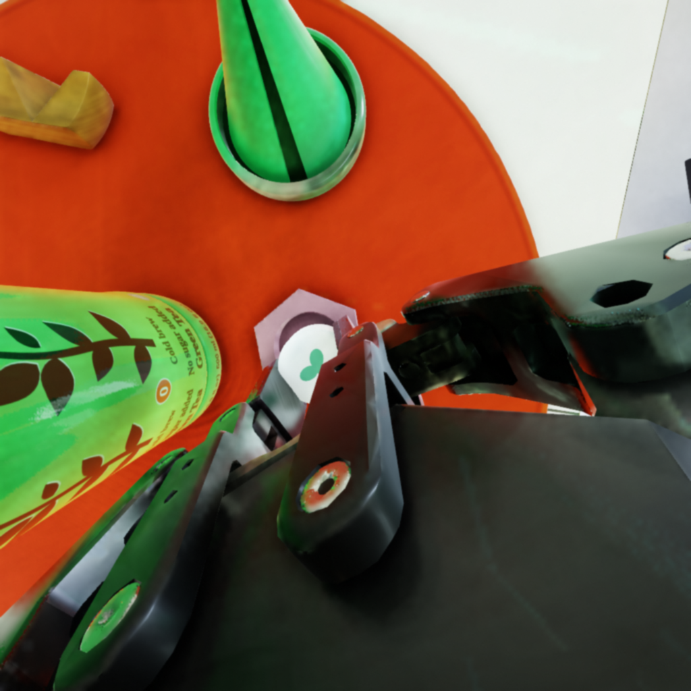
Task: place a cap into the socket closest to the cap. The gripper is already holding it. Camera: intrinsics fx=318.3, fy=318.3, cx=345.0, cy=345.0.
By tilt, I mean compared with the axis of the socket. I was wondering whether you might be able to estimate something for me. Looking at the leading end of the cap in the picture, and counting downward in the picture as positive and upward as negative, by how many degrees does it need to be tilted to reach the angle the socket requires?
+4.7°
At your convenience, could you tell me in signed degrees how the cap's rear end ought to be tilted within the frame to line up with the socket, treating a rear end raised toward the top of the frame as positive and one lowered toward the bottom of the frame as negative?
+4.7°
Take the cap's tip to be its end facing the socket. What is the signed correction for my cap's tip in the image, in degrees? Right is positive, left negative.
2.4°
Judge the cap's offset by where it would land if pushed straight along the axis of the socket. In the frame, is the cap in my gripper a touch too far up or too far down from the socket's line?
down
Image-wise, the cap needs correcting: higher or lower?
Higher
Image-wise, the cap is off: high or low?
Low
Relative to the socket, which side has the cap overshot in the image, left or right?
Right
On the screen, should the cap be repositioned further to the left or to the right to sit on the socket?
It should be repositioned further to the left.
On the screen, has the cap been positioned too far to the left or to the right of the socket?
It has been positioned too far to the right.
